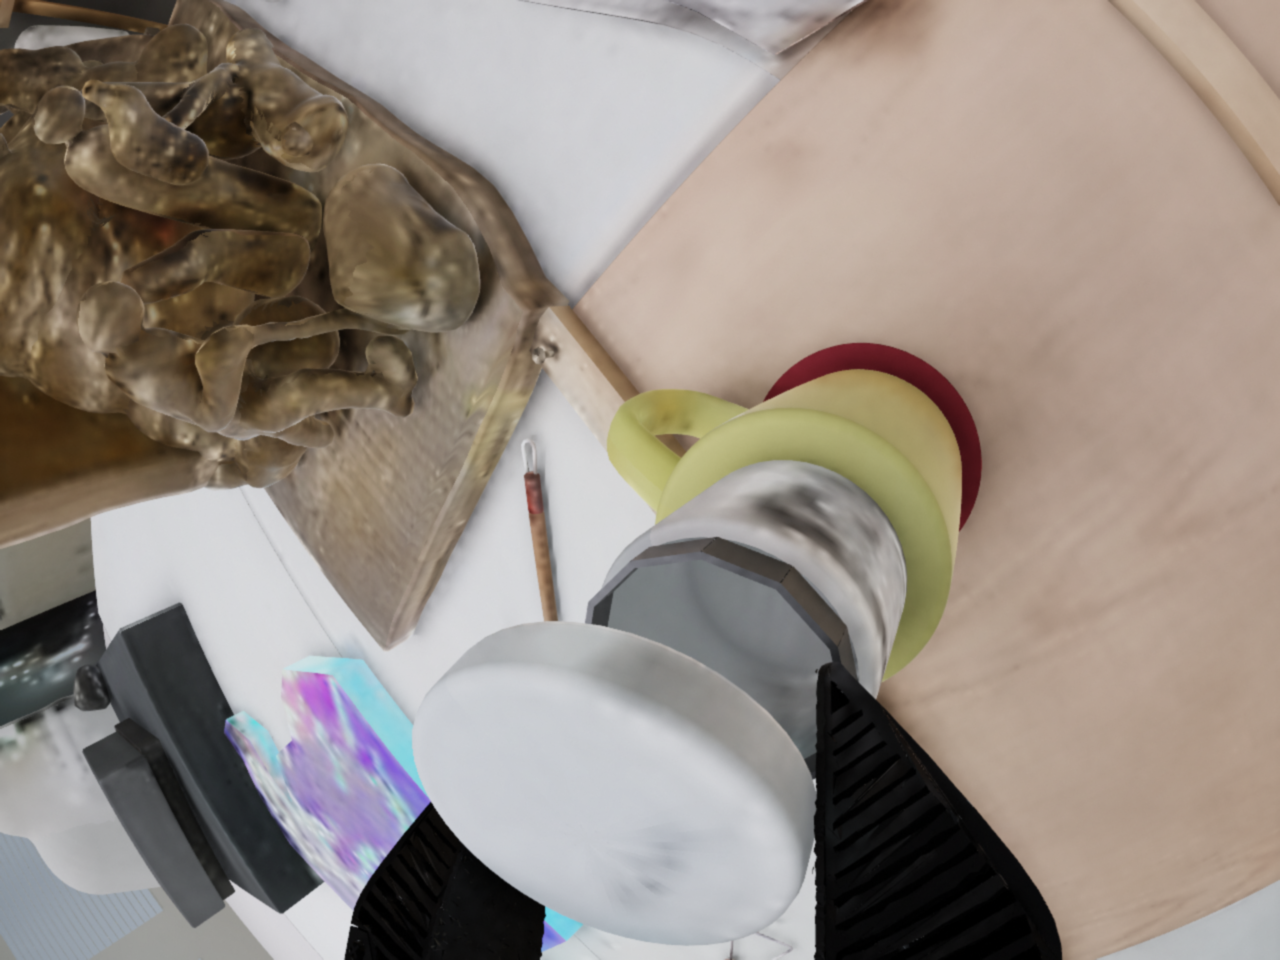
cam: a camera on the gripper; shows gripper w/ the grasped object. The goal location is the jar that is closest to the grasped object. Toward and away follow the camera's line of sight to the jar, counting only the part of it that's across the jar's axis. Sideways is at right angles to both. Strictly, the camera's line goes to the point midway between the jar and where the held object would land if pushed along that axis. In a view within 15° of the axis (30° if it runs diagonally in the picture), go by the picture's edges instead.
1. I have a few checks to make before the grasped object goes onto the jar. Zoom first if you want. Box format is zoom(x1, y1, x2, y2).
zoom(310, 230, 1040, 960)
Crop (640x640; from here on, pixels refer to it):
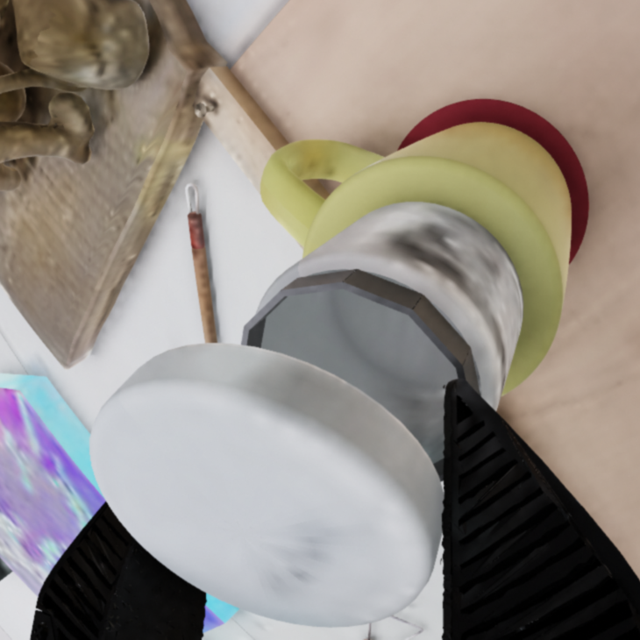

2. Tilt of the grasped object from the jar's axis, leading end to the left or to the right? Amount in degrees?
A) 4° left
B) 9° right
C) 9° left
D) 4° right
C

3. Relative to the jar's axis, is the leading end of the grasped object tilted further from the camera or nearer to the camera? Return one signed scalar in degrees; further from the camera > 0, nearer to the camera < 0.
-1

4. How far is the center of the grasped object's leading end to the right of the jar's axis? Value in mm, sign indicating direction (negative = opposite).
-1.2

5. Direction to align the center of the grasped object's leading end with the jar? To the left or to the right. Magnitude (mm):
Right, 1.2 mm

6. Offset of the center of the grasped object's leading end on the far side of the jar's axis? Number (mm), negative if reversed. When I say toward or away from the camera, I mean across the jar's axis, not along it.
2.1

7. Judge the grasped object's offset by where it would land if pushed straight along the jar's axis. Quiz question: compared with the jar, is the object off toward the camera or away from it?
Away from it

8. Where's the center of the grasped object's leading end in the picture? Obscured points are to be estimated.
[268, 487]

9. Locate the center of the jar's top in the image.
[346, 403]

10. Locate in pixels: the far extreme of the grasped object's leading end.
[215, 549]

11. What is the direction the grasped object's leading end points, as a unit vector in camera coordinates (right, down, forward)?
[0.35, -0.36, 0.86]

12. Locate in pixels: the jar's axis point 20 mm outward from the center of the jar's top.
[299, 461]

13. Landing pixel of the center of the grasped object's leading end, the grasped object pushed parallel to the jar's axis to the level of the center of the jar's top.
[336, 405]

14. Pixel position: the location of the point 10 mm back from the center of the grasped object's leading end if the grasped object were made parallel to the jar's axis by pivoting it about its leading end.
[236, 524]
